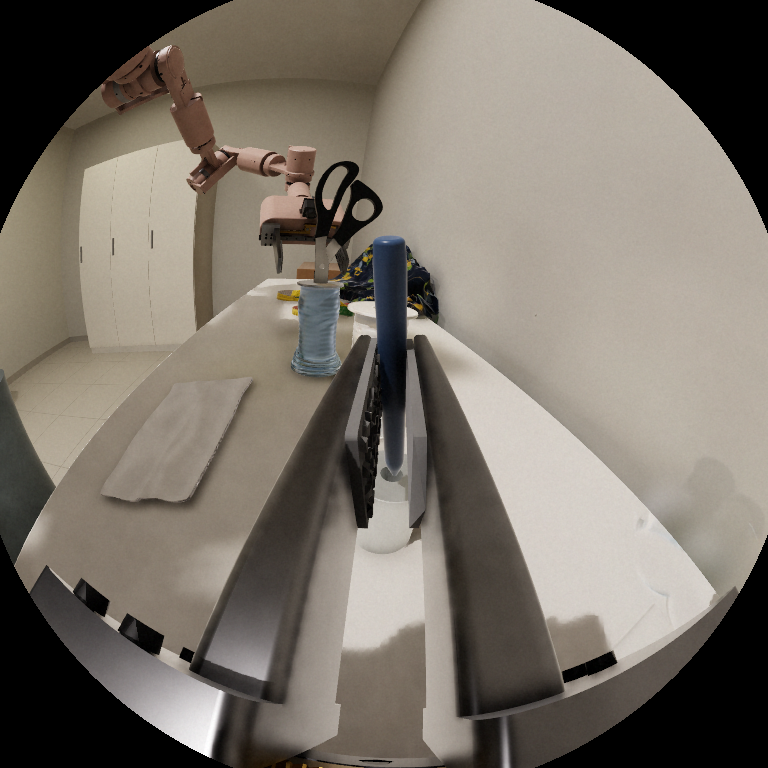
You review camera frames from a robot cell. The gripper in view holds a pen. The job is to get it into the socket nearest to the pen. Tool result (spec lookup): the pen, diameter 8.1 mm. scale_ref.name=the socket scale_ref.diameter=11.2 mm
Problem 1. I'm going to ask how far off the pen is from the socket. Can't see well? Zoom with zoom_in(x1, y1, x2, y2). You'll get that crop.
zoom_in(320, 410, 440, 530)
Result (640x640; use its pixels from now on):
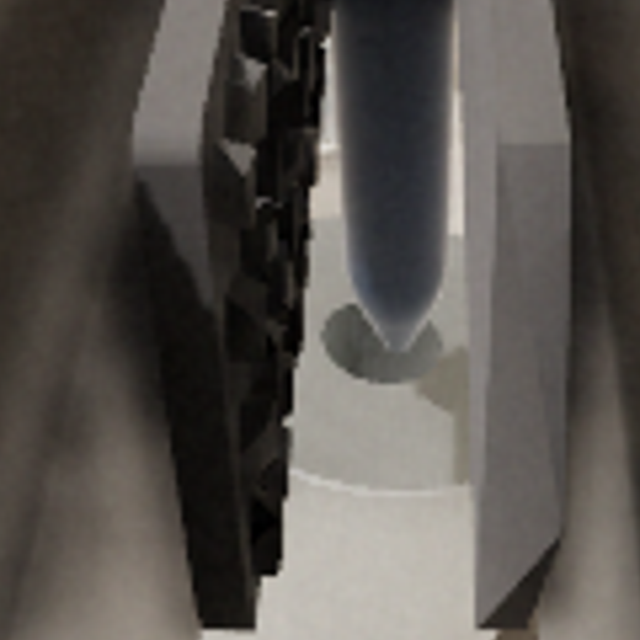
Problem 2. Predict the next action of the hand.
Tilt the pen's tail end 6° to the right and 16° further from the camera, pivoting on its leading end. Move the pen 1.5 mm to the left and 8.3 mm further from the camera. Then slide it straight in.
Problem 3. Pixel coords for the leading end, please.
(397, 349)
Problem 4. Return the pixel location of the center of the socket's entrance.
(382, 340)
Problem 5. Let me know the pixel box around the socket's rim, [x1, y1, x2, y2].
[321, 299, 442, 384]
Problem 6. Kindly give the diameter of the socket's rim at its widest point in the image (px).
122 px
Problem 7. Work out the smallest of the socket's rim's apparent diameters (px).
83 px
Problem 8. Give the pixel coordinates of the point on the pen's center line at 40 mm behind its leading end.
(392, 37)
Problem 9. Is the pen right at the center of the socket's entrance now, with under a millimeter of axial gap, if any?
No
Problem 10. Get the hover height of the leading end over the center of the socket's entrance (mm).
7.3 mm
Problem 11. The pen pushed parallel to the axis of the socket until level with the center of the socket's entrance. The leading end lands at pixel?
(385, 406)
